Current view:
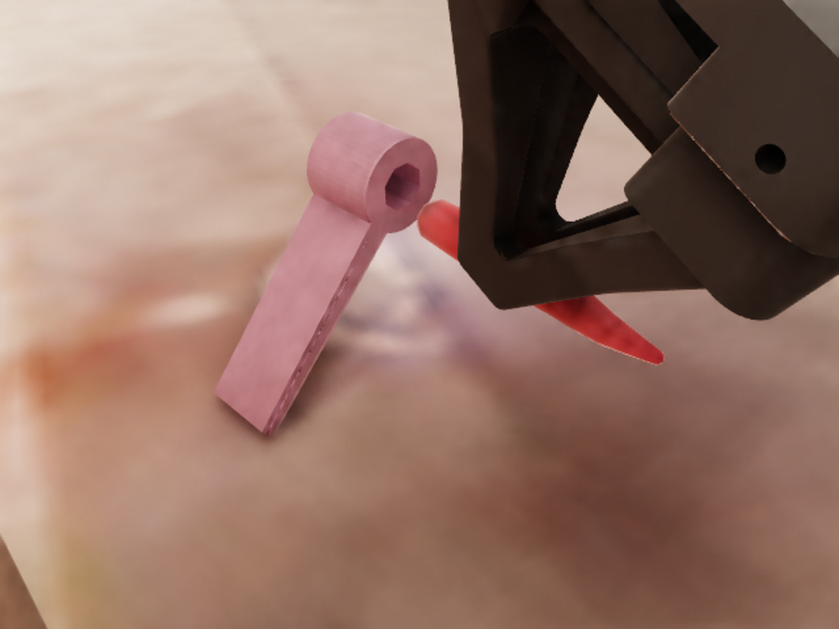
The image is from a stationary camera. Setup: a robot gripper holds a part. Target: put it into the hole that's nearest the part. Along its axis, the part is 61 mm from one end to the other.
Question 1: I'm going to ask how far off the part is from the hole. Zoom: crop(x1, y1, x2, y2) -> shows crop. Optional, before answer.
crop(360, 130, 500, 270)
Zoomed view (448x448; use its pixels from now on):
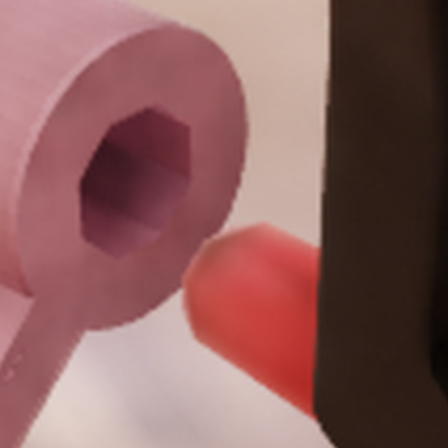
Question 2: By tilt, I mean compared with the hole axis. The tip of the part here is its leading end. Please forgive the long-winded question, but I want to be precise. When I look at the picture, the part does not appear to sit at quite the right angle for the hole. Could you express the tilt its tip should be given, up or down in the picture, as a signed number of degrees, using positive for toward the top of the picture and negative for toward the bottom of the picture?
-5°
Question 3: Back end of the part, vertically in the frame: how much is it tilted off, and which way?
5°, down
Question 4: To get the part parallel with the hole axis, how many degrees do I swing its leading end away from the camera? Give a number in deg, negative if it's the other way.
6
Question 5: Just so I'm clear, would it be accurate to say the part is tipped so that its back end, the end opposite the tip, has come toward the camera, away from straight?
No
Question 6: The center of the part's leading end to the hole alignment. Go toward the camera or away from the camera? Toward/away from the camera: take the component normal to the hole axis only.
toward
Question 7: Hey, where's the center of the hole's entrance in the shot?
(136, 181)
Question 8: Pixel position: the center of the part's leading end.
(197, 259)
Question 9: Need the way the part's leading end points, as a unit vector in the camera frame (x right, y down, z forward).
[-0.72, -0.51, 0.48]
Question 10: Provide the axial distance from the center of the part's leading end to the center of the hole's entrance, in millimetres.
5.4 mm
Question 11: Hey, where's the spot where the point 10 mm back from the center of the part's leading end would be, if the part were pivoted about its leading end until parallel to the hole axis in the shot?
(306, 313)
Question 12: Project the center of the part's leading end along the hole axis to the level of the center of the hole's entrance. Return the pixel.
(140, 232)
